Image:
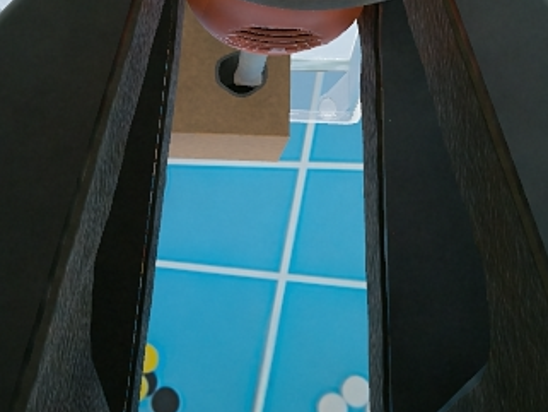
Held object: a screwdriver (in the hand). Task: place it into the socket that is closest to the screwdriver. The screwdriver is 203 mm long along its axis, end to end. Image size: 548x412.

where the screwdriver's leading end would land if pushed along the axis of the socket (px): (246,84)
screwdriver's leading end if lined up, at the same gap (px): (241,71)
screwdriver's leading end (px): (246,83)
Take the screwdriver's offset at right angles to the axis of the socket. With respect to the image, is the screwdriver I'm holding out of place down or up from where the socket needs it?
down
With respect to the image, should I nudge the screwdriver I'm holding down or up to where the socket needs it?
up
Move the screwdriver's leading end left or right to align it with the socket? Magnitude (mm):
left, 1 mm
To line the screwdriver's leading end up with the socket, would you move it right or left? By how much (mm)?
left, 1 mm
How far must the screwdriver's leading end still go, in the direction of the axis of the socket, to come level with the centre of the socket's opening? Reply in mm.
Unclear when looking along the axis: about 0 to 5 mm. A look from the side would settle it.
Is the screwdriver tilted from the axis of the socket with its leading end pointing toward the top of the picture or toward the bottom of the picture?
up
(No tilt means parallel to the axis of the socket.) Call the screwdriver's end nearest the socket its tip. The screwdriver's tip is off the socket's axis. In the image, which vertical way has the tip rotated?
Up
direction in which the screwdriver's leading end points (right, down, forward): [0.00, 0.21, 0.98]
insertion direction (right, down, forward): [0.00, 0.28, 0.96]
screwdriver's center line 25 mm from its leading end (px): (250,67)
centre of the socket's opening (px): (241,72)
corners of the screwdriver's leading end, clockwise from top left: (235,80), (258,82), (257,86), (235,85)
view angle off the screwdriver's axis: 8°
